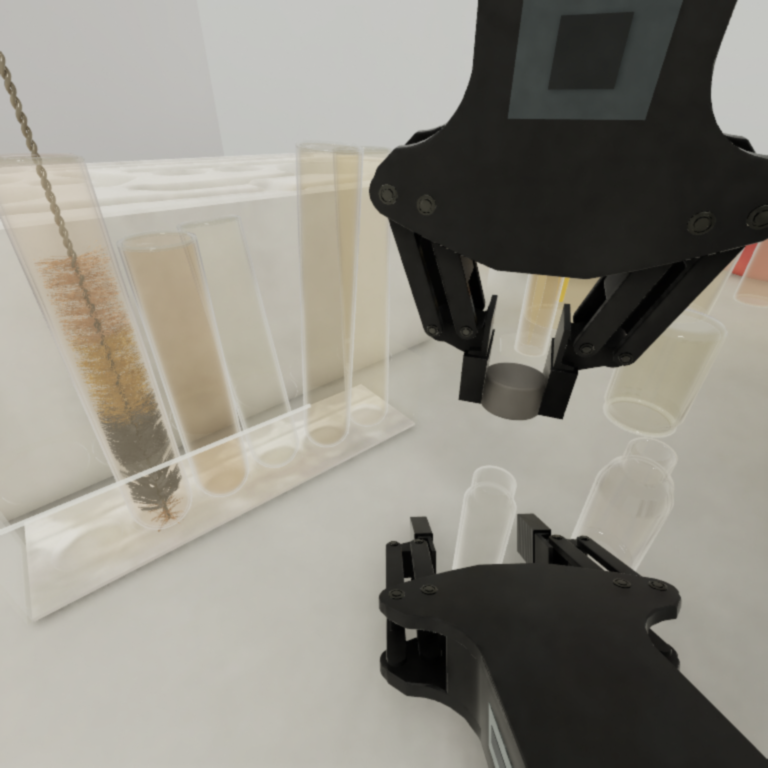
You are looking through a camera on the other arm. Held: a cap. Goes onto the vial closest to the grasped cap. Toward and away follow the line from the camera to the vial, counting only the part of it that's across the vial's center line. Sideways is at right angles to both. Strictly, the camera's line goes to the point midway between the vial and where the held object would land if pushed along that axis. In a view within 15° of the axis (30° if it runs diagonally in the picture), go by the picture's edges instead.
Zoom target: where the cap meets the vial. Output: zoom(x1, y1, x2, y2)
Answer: zoom(410, 350, 600, 540)
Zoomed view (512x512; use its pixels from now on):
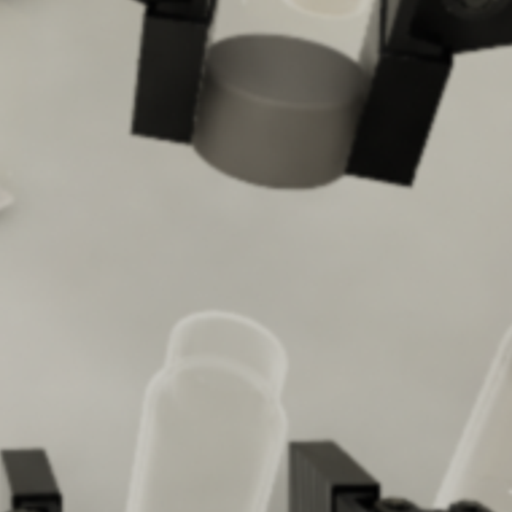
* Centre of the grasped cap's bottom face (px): [268, 149]
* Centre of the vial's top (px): [228, 344]
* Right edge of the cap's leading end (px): [351, 166]
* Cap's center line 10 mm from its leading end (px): [283, 81]
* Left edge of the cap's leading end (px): [189, 133]
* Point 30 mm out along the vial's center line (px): [264, 171]
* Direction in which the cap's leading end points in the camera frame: [-0.04, 0.88, 0.47]
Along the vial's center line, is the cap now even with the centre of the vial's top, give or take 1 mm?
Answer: No
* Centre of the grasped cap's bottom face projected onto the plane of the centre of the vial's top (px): [233, 317]
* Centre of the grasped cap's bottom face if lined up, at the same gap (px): [264, 174]
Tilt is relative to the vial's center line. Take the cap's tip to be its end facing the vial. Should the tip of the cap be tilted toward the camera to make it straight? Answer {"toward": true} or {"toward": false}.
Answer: {"toward": false}
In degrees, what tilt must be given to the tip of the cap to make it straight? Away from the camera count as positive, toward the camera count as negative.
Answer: +5°
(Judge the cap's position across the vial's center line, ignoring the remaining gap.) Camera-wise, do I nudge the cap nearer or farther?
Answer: nearer
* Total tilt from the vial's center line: 5°
